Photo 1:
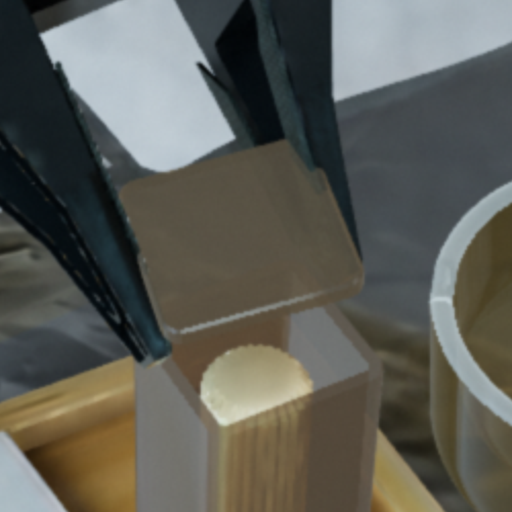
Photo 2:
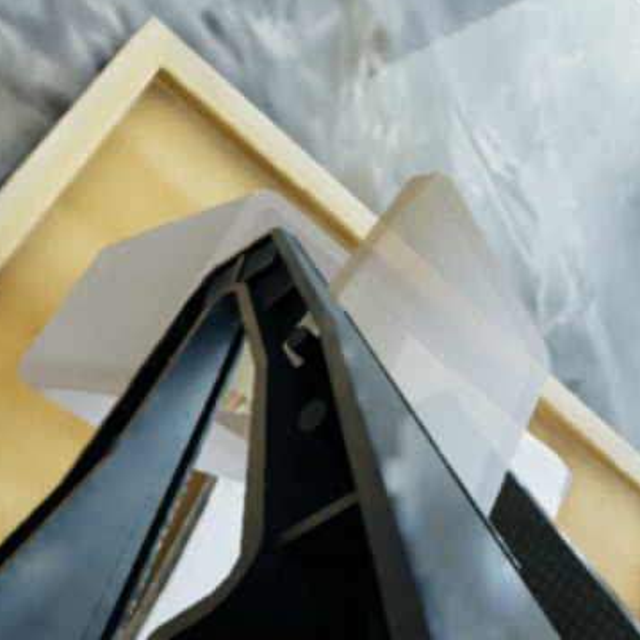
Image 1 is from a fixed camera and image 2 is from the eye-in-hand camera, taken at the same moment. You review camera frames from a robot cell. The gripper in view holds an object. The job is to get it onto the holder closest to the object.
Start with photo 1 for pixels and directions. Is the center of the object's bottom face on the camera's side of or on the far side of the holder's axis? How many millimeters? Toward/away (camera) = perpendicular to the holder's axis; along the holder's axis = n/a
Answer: Camera's side, 2 mm
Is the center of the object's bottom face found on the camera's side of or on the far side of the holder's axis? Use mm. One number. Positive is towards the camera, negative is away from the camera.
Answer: 2
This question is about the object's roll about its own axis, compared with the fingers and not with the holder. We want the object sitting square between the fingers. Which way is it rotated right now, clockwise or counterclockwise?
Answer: Right now it's rotated clockwise, by 12.0°.
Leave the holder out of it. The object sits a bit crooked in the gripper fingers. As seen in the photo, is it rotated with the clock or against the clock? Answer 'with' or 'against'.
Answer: with
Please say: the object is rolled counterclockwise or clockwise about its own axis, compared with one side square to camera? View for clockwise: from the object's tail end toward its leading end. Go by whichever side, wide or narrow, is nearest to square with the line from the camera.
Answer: Counterclockwise
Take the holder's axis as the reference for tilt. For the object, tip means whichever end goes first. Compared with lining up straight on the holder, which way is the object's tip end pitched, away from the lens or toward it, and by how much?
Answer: Away from the lens, 9.4°
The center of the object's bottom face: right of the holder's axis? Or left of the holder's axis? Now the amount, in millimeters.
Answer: Left, 4 mm
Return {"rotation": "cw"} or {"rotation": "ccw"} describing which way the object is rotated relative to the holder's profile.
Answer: {"rotation": "cw"}
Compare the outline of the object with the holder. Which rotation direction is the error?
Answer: Clockwise
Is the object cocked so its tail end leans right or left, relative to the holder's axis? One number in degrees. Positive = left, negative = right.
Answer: 4.7
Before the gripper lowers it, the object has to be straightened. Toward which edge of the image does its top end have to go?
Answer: Right
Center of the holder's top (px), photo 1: (257, 344)
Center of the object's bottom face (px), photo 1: (239, 243)
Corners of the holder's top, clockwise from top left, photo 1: (124, 315), (294, 253), (393, 373), (215, 442)
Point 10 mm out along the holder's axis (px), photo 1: (258, 308)
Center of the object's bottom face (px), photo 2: (427, 363)
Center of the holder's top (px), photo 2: (293, 345)
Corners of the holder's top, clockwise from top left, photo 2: (261, 176), (420, 312), (325, 517), (125, 388)
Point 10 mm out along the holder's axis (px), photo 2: (327, 344)
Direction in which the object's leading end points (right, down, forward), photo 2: [-0.73, 0.13, 0.67]
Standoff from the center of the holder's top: 29 mm
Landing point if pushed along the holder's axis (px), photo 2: (311, 361)
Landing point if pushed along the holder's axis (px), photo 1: (236, 350)
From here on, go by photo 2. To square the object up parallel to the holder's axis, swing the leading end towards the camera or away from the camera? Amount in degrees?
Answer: Away, 10.5 degrees
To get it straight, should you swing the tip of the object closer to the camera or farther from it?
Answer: farther
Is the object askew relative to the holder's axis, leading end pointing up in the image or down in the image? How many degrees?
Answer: Down, 0.2 degrees
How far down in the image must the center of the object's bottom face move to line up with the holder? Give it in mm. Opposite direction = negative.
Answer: -3
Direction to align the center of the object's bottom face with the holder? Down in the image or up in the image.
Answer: Up
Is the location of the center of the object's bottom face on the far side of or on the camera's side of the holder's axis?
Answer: Far side
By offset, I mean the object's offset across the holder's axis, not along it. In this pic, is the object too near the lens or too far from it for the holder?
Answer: Too far
